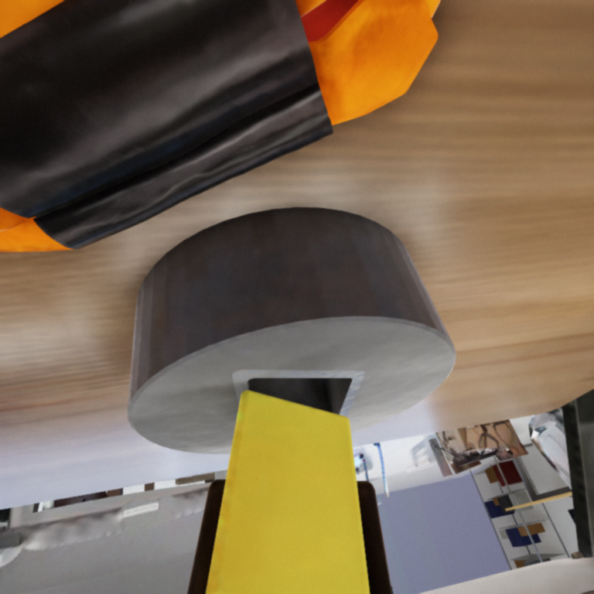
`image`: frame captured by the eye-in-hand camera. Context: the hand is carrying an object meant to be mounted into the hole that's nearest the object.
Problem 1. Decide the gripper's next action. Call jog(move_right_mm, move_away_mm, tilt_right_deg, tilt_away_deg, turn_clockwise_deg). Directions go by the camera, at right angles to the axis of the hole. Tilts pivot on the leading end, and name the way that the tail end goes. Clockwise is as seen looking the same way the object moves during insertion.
jog(3.2, 2.9, 10, 20, 0)
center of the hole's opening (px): (299, 406)
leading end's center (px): (296, 450)
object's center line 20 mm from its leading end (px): (294, 529)
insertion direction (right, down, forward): [-0.18, -0.80, 0.57]
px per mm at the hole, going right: 3.3
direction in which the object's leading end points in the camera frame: [0.02, -0.57, 0.82]
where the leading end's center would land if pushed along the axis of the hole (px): (288, 405)
